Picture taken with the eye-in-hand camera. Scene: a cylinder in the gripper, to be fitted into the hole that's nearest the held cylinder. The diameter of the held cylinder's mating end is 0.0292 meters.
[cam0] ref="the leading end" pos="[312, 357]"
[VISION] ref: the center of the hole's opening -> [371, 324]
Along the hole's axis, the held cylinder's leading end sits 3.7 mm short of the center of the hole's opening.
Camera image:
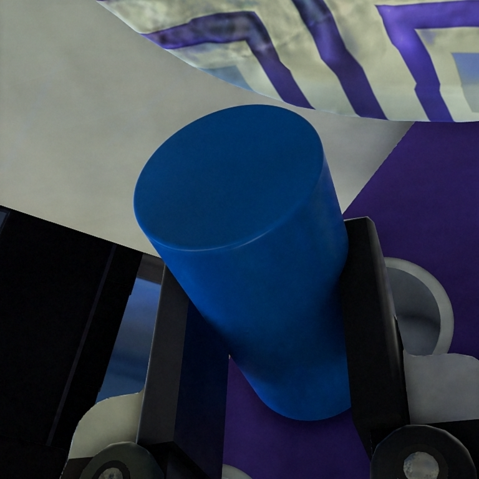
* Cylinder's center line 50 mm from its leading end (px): [243, 214]
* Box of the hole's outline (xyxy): [309, 266, 440, 389]
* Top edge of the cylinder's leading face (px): [308, 302]
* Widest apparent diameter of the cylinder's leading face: 131 px
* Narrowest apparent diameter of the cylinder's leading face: 117 px
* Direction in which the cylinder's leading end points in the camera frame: [0.31, 0.60, 0.73]
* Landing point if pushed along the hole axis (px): [318, 363]
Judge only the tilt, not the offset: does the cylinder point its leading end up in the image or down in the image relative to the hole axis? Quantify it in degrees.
Down, 4 degrees
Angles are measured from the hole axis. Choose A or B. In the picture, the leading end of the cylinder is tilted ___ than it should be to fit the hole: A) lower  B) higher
A
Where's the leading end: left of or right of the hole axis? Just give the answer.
Left
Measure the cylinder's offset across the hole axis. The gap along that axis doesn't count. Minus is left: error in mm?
-13.3 mm
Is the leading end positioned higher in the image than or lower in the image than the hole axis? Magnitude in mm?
Lower, 6.7 mm
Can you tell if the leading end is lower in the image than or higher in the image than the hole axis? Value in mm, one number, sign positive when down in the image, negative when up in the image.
6.7
